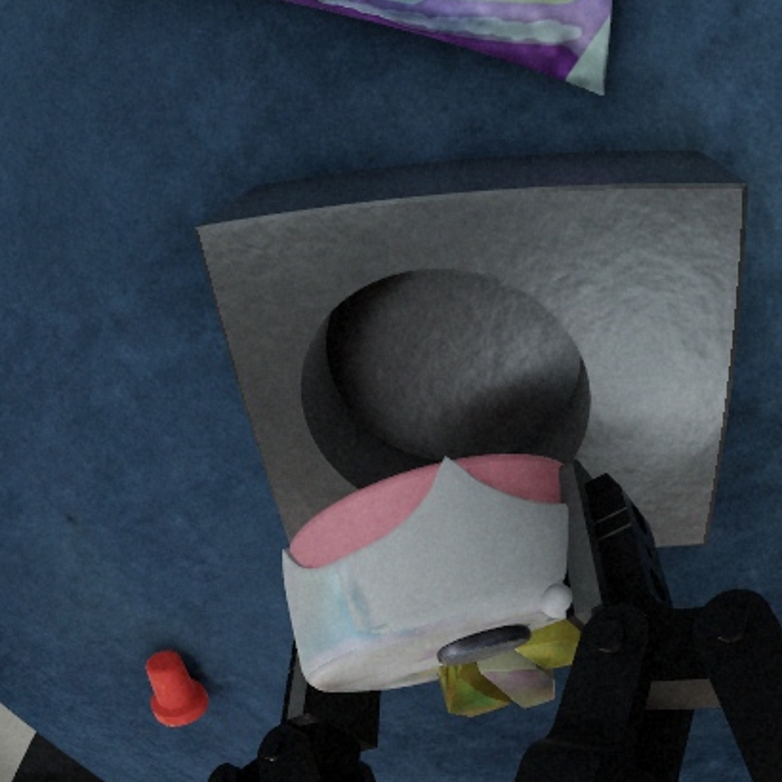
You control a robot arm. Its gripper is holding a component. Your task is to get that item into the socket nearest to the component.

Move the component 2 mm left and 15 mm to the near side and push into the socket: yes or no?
No. Tilt the component's back end 23° left and 25° to the near side, pivoting on its leading end. Then make that move, and push it straight in.
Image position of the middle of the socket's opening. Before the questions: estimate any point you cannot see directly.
(443, 407)
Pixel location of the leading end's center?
(434, 525)
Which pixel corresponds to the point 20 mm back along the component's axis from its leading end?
(458, 608)
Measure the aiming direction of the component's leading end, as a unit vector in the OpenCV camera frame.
[-0.27, -0.84, 0.47]
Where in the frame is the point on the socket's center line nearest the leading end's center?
(432, 471)
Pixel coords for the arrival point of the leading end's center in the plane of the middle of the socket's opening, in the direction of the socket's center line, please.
(444, 458)
